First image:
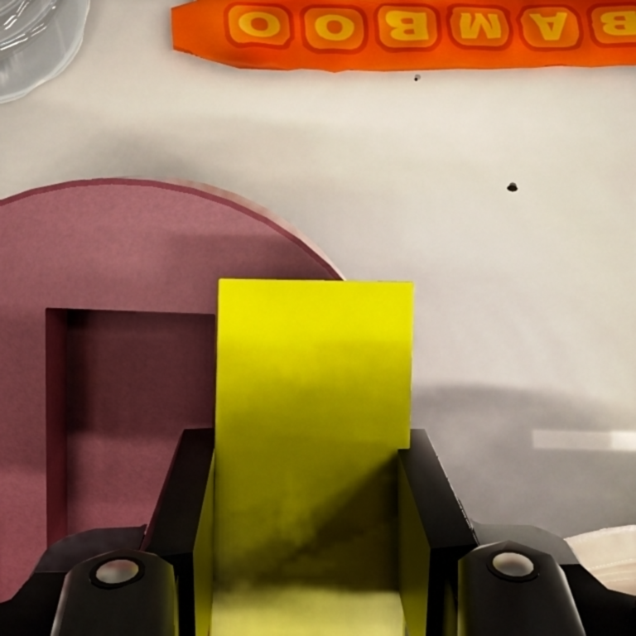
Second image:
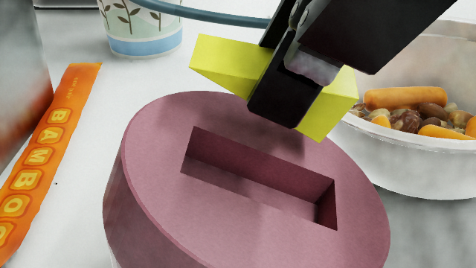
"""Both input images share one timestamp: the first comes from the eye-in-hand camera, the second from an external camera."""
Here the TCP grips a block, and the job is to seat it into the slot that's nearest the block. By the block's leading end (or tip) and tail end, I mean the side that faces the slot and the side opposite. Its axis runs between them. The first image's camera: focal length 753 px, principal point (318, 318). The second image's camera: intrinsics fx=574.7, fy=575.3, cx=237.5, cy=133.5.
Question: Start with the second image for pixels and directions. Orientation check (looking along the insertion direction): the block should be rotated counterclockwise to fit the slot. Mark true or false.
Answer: False
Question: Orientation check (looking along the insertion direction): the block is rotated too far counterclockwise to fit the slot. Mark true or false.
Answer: True
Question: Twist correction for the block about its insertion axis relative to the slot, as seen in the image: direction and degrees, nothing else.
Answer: clockwise 2°
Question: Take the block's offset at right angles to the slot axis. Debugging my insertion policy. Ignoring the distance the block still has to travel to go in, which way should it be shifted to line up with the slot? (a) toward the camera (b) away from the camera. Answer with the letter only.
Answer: a
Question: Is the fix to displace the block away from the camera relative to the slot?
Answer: No
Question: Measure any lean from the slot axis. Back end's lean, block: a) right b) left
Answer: a
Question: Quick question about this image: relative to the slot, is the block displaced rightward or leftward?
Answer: It's displaced leftward.
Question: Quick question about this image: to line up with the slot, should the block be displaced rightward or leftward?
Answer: It should be displaced rightward.
